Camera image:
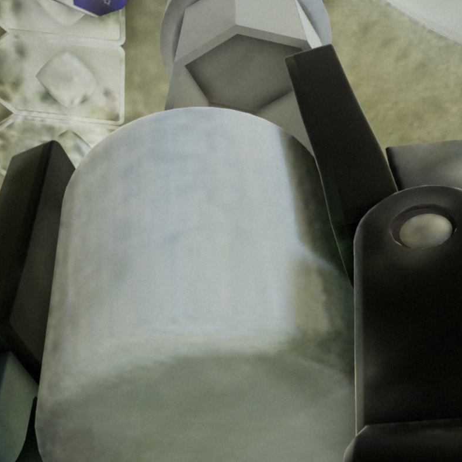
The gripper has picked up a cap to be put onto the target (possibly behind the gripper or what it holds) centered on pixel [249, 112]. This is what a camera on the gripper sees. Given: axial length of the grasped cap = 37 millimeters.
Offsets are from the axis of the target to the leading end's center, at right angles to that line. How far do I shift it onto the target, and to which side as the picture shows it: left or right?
8 mm to the right
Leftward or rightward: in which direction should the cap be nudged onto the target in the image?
Rightward
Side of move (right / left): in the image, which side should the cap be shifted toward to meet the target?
Right
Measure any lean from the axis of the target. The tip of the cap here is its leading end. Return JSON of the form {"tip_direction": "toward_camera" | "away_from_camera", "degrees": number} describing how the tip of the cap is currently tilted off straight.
{"tip_direction": "toward_camera", "degrees": 8.9}
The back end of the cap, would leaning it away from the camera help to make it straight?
No
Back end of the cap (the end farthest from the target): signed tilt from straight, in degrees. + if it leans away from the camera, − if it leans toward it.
8.9°
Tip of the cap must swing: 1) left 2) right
2
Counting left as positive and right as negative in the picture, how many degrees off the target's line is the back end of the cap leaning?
-4.4°
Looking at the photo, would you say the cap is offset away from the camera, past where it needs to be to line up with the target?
Yes
